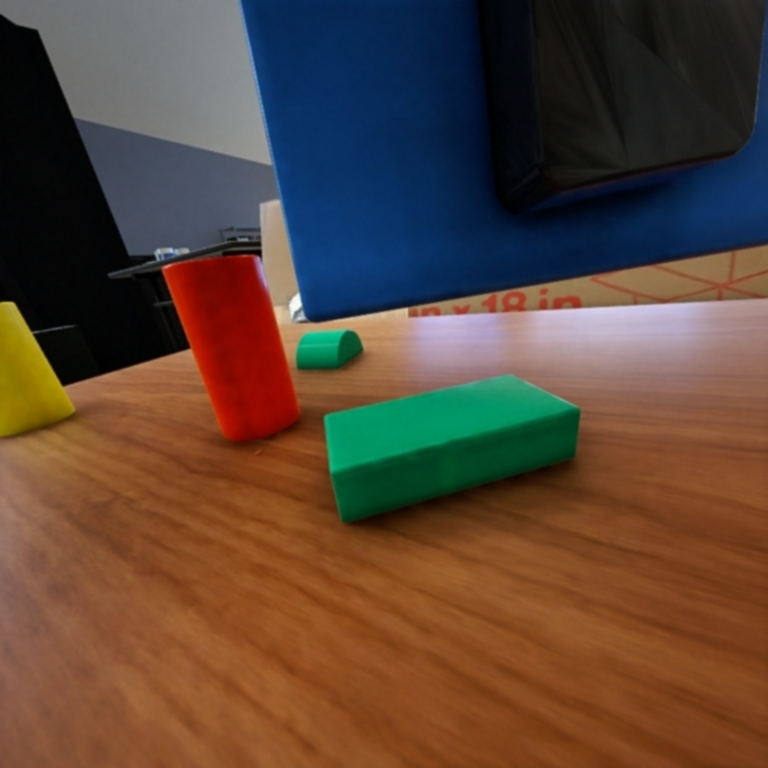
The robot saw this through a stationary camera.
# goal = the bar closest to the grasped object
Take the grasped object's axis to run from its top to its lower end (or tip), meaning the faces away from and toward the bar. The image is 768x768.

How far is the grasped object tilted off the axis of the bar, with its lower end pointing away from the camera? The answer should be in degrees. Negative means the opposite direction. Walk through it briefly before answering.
If it were straight, the grasped object would be seen about 84° from end-on
It's seen about 89° from end-on
Its top leans 89 - 84 = 5° farther from the camera, so its lower end points closer to the camera
So: -5
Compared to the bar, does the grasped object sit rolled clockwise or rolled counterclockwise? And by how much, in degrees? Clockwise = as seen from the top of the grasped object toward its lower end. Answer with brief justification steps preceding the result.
Across its lower end, its midline runs from (305, 321) to (664, 260)
Matched to the bar, that would run from (305, 321) to (668, 259)
So it's rolled about 1° counterclockwise
So: 1 degree counterclockwise
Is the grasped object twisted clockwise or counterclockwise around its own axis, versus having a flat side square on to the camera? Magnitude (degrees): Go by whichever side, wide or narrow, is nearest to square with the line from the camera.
35 degrees counterclockwise
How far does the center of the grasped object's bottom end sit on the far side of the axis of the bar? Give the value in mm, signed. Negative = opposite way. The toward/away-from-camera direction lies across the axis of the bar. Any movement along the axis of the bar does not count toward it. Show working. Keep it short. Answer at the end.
Lower end at (506, 287), bar at (440, 411)
Gap along the axis ≈ 31.9 mm
Pushed straight on, it lands at (505, 464)
Its miss has a component of 52.0 px closer to the camera
Scale that way ≈ 2.34 px/mm
Offset = 52.0 / 2.34 = 22.2 mm
So: -22.2
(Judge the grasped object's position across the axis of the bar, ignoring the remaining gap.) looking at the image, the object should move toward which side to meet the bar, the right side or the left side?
the left side
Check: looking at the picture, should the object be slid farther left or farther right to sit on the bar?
Farther left
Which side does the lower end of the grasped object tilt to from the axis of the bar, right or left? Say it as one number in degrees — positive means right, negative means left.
3
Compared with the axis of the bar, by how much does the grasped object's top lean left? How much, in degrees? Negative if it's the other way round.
3
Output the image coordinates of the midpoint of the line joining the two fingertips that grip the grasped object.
(504, 236)
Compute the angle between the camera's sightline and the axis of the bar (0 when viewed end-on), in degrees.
63
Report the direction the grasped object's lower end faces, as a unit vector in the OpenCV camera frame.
[0.16, 0.95, 0.26]
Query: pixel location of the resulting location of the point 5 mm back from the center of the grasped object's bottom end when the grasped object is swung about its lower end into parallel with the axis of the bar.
(507, 251)
